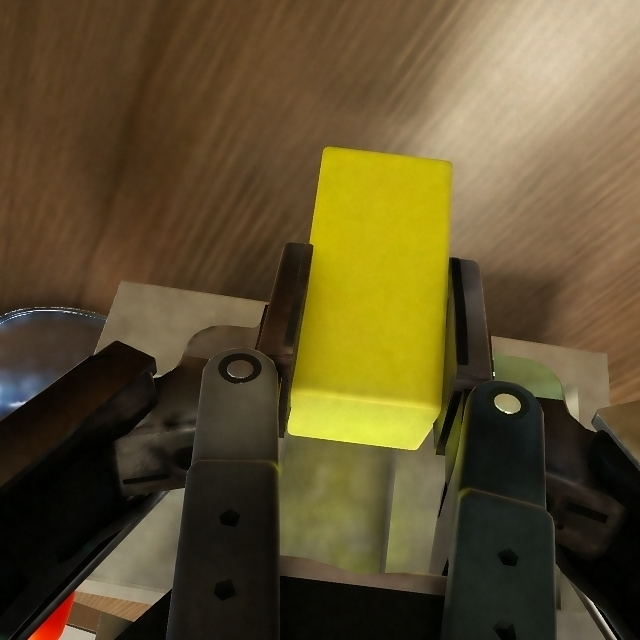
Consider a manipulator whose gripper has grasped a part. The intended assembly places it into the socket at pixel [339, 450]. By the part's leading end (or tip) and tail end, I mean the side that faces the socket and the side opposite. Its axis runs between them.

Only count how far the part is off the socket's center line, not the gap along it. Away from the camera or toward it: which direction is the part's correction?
Toward the camera.

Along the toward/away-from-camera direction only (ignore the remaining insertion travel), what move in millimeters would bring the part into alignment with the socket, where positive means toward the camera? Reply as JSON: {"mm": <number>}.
{"mm": 22.2}

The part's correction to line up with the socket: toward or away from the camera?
Toward

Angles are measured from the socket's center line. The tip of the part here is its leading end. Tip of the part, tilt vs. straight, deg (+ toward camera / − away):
-4°

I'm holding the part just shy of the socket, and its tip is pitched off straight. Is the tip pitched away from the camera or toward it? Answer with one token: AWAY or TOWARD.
AWAY

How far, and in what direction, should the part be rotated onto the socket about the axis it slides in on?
3 degrees clockwise

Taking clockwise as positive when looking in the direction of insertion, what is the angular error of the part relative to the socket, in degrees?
-3°

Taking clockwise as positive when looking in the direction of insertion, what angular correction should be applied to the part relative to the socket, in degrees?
3°

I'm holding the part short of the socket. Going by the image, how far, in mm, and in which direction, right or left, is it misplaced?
0.9 mm, right

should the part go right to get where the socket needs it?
no
